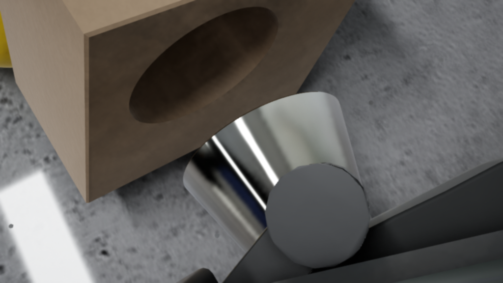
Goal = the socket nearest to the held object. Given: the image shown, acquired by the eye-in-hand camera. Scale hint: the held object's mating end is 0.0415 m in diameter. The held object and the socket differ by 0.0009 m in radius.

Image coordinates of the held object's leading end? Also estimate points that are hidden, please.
(263, 147)
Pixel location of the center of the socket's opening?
(206, 69)
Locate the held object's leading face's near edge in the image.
(242, 114)
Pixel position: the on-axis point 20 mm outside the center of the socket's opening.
(251, 133)
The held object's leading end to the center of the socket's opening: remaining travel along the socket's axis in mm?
24.5 mm
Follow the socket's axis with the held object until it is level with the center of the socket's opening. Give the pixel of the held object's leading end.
(208, 69)
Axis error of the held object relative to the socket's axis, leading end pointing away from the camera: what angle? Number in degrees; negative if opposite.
9
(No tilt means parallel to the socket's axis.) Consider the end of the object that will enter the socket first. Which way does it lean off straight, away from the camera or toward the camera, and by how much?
Away from the camera, 9°
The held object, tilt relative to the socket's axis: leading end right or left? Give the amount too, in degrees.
Right, 6 degrees
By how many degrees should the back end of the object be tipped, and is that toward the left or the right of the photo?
6°, toward the right.
